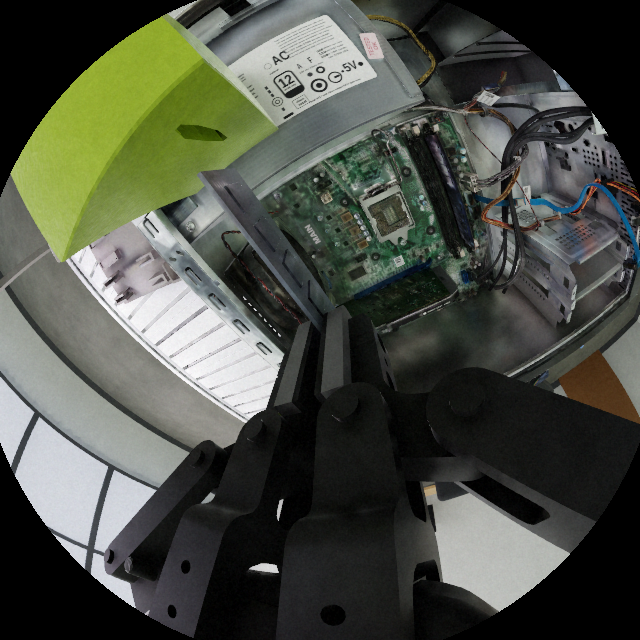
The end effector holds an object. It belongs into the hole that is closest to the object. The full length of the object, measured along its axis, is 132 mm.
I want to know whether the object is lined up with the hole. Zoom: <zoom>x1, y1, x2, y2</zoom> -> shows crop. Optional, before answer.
<zoom>150, 100, 410, 360</zoom>
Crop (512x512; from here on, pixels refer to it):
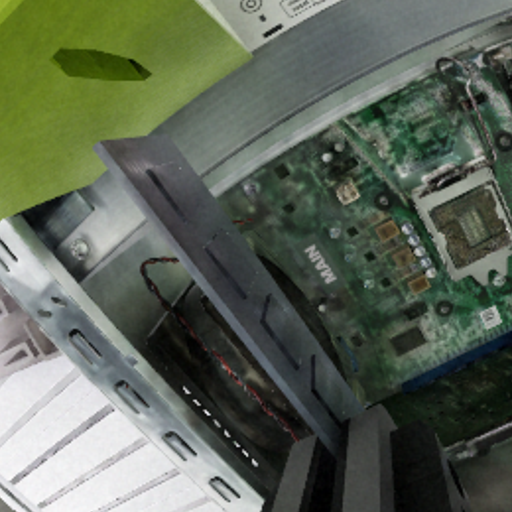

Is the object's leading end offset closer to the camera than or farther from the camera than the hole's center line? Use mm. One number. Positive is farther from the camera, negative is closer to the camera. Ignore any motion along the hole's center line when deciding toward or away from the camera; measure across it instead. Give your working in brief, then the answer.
Leading end at (136, 139), hole at (110, 68)
Gap along the axis ≈ 8.4 mm
Pushed straight in, it lands at (105, 99)
Its miss has a component of 21.9 px farther from the camera
Scale that way ≈ 2.12 px/mm
Offset = 21.9 / 2.12 = 10.3 mm
Answer: 10.3

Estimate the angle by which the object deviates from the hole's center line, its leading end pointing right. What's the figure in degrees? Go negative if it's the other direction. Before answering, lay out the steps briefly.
Leading end at (136, 139)
50 mm back along its center line: (316, 382)
If it were straight, that would be at (320, 381)
The difference has a component of 3.4 px left
At about 5.76 px/mm, that's 3.4 / 5.76 = 0.6 mm
Its back end leans asin(0.6 / 50) = 1° that way, so its leading end points right
Answer: 1

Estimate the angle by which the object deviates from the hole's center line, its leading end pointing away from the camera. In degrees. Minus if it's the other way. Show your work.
If it were straight, the object would be seen about 79° from end-on
It's seen about 79° from end-on
Its back end leans 79 - 79 = 0°
Answer: 0
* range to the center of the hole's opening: 6.6 cm
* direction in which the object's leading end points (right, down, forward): [-0.51, -0.67, -0.54]
